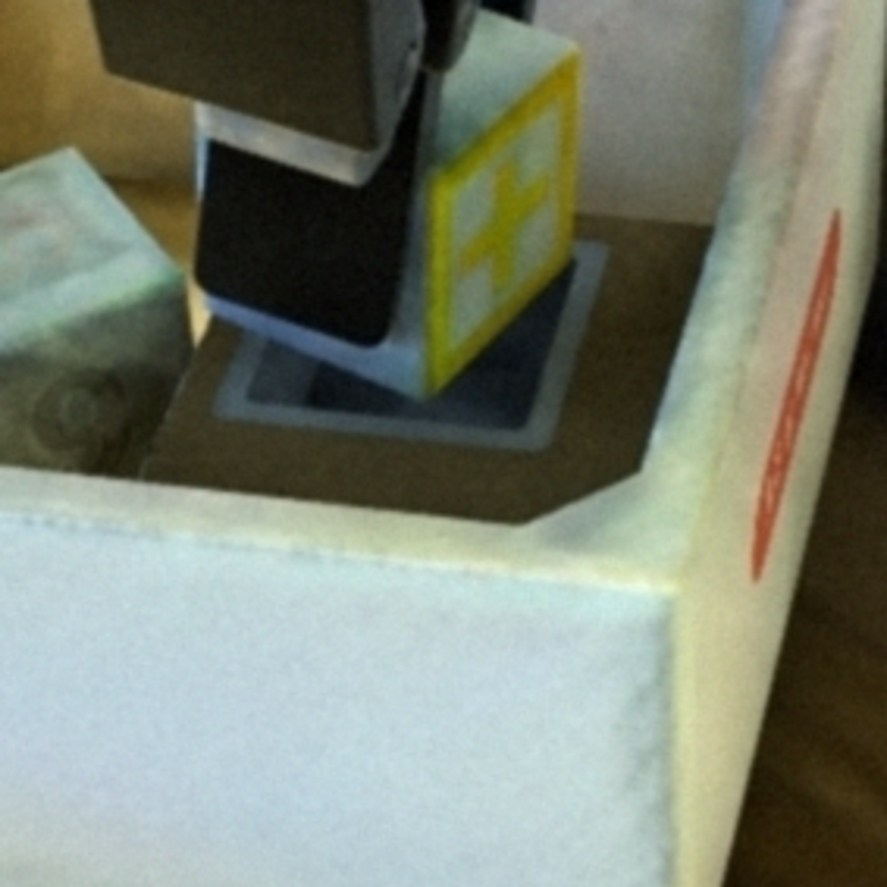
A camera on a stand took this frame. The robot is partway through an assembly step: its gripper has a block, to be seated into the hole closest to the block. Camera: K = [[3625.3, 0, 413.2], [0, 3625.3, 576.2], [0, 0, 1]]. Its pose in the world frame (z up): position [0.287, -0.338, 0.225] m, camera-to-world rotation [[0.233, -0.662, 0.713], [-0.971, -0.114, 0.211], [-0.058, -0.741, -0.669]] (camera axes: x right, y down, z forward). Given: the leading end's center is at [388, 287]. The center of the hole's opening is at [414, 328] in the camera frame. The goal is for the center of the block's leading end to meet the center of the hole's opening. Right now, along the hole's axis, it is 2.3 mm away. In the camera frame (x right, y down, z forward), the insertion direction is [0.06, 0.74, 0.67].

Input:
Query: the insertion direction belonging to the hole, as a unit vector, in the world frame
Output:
[0.00, 0.00, -1.00]
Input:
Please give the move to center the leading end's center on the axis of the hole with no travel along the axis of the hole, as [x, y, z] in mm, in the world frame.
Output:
[-3.5, -3.6, 0.0]
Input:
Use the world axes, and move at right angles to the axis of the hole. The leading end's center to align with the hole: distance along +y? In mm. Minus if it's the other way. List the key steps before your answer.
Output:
Move right ≈ 2.5 mm, along [0.28, -0.96, 0.00]
Move farther from the camera ≈ -4.4 mm, along [0.96, 0.28, 0.00]
y: 2.5 × -0.96 + -4.4 × 0.28 = -3.6 mm
So: -3.6
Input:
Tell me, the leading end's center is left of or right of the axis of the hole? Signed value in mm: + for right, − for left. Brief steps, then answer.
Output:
Leading end at [388, 287], hole at [414, 328]
Gap along the axis ≈ 2.3 mm
Pushed straight in, it lands at [390, 304]
Its miss has a component of 22.6 px left
Scale that way ≈ 9.22 px/mm
Offset = 22.6 / 9.22 = 2.5 mm
So: -2.5
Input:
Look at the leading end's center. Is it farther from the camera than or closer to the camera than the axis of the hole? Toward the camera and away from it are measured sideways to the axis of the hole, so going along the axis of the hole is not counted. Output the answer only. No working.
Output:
Farther
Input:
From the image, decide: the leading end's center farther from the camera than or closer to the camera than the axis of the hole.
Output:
Farther
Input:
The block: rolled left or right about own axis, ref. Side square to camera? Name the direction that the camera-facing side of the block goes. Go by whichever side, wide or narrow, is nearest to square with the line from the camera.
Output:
Left
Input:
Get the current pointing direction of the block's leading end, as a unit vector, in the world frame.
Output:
[0.00, 0.04, -1.00]
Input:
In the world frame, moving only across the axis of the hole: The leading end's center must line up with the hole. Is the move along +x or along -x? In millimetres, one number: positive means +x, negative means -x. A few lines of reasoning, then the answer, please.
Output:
Move right ≈ 2.5 mm, along [0.28, -0.96, 0.00]
Move farther from the camera ≈ -4.4 mm, along [0.96, 0.28, 0.00]
x: 2.5 × 0.28 + -4.4 × 0.96 = -3.5 mm
So: -3.5
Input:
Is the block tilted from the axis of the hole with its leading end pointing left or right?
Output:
Left
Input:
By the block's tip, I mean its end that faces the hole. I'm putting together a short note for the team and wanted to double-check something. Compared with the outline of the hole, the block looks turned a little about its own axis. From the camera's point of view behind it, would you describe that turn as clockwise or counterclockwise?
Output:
Clockwise
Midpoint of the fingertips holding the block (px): [358, 210]
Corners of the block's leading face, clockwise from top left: [197, 312], [353, 176], [577, 264], [426, 408]
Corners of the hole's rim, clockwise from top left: [312, 231], [581, 257], [523, 431], [240, 401]
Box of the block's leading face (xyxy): [197, 176, 577, 408]
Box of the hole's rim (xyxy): [240, 231, 581, 431]
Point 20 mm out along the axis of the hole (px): [403, 177]
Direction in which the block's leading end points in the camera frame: [0.01, 0.74, 0.67]
